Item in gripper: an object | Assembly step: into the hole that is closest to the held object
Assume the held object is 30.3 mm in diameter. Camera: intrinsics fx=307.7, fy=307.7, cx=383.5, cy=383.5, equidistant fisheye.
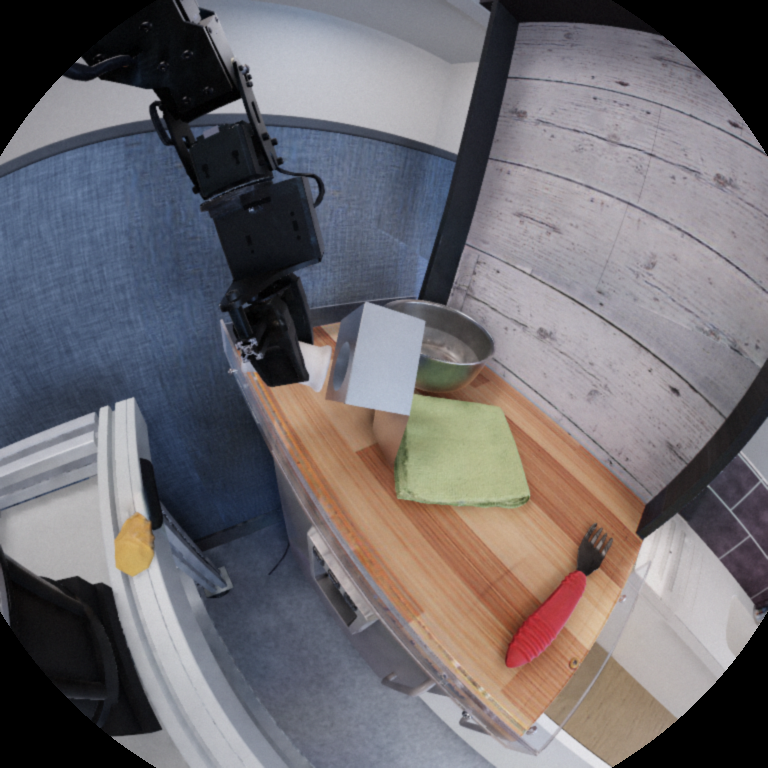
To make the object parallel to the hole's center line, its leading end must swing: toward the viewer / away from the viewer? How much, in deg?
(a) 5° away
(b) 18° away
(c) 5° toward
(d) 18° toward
a
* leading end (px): (325, 369)
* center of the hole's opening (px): (340, 366)
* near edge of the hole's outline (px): (347, 367)
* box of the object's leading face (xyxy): [318, 346, 332, 392]
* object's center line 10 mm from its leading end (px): (310, 365)
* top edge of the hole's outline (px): (346, 341)
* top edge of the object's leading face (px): (331, 346)
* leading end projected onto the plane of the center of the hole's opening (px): (337, 372)
